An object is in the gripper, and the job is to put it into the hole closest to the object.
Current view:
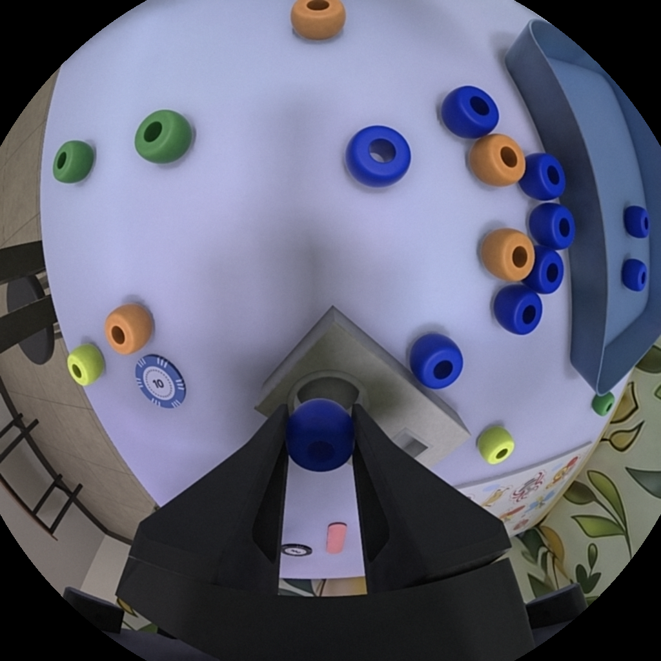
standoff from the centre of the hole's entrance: 12.4 mm
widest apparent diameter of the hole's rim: 69 px
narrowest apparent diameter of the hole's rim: 54 px
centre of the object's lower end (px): (320, 420)
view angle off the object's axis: 34.8°
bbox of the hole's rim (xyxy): [294, 376, 362, 430]

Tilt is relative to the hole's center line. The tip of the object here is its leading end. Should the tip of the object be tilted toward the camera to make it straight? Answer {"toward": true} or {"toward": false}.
{"toward": true}
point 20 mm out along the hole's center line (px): (329, 434)
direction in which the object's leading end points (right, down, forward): [-0.04, -0.26, 0.97]
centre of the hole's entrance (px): (328, 405)

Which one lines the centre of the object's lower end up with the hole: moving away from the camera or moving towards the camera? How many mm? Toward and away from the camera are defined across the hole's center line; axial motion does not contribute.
1.1 mm away

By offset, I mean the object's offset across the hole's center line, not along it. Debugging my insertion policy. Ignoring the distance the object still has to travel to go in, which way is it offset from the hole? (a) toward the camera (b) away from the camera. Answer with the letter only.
a

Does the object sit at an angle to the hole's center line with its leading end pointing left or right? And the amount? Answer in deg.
0.4° left

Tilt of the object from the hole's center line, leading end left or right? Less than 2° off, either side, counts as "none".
none
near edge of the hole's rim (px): (328, 376)
